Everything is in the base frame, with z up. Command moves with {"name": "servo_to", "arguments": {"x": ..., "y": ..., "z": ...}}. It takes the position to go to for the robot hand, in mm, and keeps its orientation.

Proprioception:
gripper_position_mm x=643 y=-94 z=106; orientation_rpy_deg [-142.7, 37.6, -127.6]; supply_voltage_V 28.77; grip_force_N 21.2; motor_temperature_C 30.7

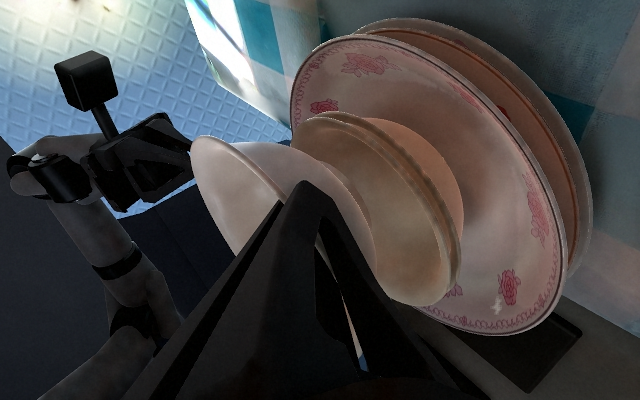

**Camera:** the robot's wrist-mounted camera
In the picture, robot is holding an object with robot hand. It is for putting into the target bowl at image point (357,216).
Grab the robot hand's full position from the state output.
x=643 y=-94 z=106
